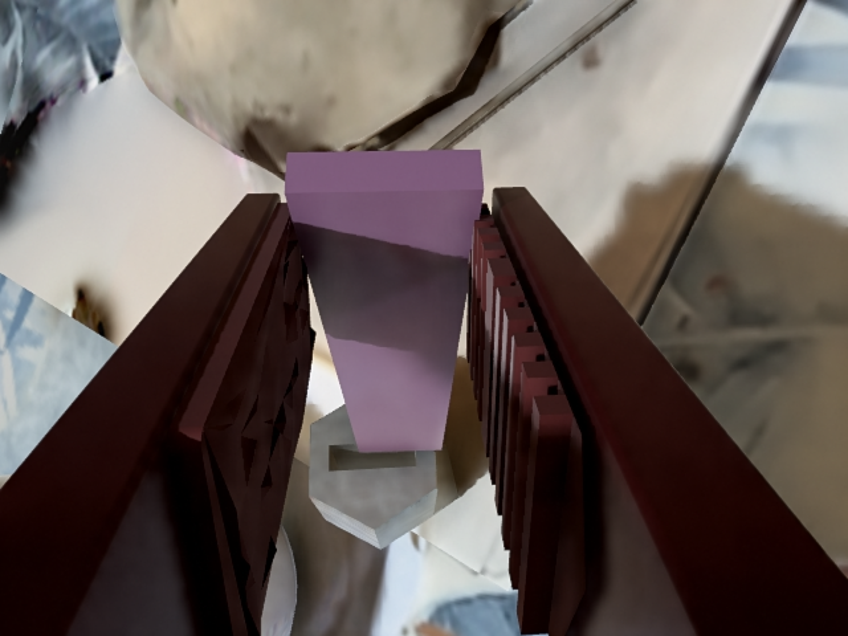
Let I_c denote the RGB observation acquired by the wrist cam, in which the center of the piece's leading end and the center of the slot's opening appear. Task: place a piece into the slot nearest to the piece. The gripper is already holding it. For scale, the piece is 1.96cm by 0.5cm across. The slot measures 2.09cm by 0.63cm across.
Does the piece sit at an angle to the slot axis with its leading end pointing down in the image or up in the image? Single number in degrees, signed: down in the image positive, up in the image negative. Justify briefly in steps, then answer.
Leading end at (400, 440)
50 mm back along its center line: (395, 363)
If it were straight, that would be at (395, 361)
The difference has a component of 2.0 px down in the image
At about 5.42 px/mm, that's 2.0 / 5.42 = 0.4 mm
Its back end leans asin(0.4 / 50) = 0° that way
Final answer: 0

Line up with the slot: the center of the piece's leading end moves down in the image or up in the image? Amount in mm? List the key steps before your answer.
Leading end at (400, 440), slot at (372, 455)
Gap along the axis ≈ 3.0 mm
Pushed straight in, it lands at (400, 444)
Its miss has a component of 11.8 px up in the image
Scale that way ≈ 4.07 px/mm
Offset = 11.8 / 4.07 = 2.9 mm
Final answer: Down, 2.9 mm

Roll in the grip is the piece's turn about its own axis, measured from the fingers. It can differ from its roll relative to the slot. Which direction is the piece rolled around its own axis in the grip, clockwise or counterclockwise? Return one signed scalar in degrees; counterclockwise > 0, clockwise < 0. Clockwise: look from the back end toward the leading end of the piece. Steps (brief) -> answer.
Across its leading end, its midline runs from (359, 441) to (441, 439)
Square in the fingers, that would run from (359, 442) to (441, 439)
So it's rolled about 1° clockwise
Final answer: -1
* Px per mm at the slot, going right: 4.1
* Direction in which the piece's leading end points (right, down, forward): [-0.02, 0.43, 0.90]
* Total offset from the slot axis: 7.3 mm
